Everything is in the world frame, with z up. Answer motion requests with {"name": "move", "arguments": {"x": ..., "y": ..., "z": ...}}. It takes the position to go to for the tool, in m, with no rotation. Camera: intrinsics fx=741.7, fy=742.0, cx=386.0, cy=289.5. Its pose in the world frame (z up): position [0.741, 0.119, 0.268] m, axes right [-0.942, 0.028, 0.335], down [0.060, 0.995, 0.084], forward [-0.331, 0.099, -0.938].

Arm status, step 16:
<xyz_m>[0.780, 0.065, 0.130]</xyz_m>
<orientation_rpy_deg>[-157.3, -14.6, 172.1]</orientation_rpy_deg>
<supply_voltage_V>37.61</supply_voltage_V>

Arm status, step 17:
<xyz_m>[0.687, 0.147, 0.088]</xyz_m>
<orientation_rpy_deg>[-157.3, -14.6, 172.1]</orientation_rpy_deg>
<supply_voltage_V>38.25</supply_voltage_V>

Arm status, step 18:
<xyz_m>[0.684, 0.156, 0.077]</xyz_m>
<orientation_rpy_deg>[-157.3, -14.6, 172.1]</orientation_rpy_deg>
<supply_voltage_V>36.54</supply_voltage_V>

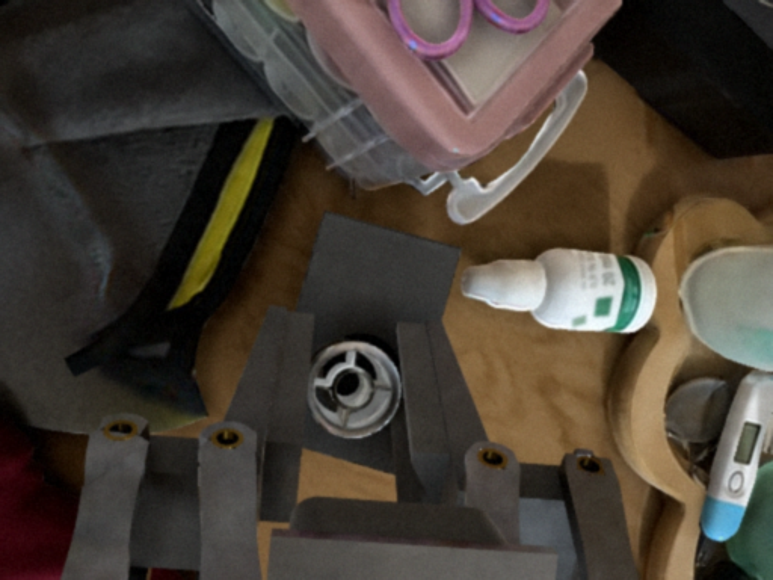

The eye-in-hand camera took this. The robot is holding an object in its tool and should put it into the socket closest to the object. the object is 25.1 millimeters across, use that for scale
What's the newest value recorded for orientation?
[-157.3, -14.6, 172.1]
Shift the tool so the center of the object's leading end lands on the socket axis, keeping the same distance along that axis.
{"name": "move", "arguments": {"x": 0.680, "y": 0.155, "z": 0.078}}
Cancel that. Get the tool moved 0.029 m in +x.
{"name": "move", "arguments": {"x": 0.713, "y": 0.156, "z": 0.077}}
